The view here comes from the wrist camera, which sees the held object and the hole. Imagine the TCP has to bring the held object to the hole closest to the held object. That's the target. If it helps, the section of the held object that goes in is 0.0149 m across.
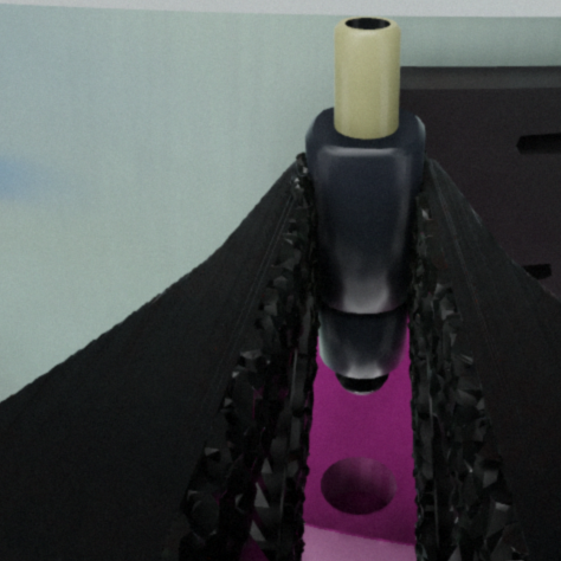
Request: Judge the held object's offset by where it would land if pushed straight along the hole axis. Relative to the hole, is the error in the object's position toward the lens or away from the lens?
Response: Away from the lens
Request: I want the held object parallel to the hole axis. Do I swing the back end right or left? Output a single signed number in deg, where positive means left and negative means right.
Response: -1
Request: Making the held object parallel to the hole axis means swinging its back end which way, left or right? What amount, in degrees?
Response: 1 deg right
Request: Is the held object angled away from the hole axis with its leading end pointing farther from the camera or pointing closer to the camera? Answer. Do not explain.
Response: closer
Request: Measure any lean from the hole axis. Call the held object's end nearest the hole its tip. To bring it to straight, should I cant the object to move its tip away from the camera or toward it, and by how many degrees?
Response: Tip away from the camera, 2°
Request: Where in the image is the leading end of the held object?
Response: (362, 379)
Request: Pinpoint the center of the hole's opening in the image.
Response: (358, 485)
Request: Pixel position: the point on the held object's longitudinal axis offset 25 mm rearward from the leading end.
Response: (363, 278)
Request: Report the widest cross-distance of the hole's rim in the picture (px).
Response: 77
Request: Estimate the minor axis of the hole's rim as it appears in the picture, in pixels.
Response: 58
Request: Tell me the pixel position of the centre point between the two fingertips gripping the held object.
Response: (365, 183)
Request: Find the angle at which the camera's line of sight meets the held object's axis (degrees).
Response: 42
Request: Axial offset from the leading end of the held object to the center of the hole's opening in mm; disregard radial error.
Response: 35 mm
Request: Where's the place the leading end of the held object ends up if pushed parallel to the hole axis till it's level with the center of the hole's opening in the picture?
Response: (358, 474)
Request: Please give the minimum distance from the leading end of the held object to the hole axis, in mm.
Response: 3
